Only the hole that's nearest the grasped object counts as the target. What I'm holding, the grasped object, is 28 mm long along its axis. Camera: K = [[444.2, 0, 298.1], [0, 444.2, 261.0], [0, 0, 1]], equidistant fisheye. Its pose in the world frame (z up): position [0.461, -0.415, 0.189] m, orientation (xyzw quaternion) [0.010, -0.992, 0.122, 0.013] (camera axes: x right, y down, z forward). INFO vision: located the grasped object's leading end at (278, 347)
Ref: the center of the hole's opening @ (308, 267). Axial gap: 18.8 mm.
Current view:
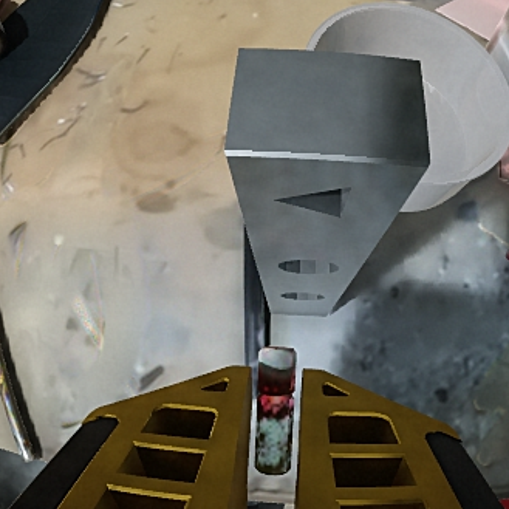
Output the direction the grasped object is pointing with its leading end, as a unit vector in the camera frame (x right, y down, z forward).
[0.05, -0.99, 0.12]
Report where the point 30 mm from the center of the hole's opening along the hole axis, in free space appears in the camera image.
(303, 399)
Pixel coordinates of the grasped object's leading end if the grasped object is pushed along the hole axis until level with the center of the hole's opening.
(282, 263)
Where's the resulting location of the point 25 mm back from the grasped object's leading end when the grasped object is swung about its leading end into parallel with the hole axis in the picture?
(273, 460)
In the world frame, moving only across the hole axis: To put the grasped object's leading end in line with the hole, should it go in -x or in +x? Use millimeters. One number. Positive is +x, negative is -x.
-5.9
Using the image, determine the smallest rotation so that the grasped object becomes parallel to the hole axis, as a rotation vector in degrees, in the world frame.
[7, 0, 0]
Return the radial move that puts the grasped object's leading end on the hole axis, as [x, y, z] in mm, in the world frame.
[-5.9, 0.2, -2.3]
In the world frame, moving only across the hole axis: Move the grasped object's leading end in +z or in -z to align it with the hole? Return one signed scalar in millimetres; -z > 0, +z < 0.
+2.3
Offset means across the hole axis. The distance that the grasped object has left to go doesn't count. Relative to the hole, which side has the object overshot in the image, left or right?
Left
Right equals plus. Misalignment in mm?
-5.9 mm
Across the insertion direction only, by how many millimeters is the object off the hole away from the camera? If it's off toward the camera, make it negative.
-2.3 mm
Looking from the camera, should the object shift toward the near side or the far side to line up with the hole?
Far side
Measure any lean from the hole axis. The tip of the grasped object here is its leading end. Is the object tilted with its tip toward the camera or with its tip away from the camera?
It's tilted 7.5° with its tip toward the camera.
